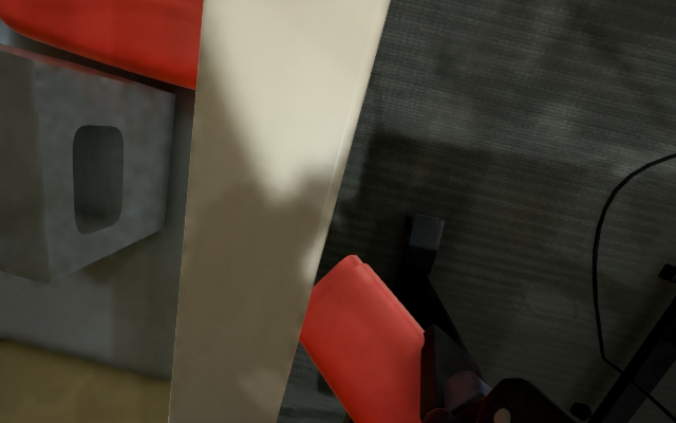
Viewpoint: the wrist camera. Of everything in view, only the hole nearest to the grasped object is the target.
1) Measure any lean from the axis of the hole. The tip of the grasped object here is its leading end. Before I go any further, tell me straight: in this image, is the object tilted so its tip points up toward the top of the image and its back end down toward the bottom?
Yes
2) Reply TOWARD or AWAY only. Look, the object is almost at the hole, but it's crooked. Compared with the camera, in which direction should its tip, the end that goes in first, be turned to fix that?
TOWARD
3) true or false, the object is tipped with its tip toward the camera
false
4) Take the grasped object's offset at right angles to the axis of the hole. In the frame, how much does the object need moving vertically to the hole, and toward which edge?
16.0 mm, toward the top edge
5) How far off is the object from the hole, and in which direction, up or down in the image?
16.0 mm down
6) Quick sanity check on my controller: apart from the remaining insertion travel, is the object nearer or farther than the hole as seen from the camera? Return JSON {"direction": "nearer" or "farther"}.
{"direction": "farther"}
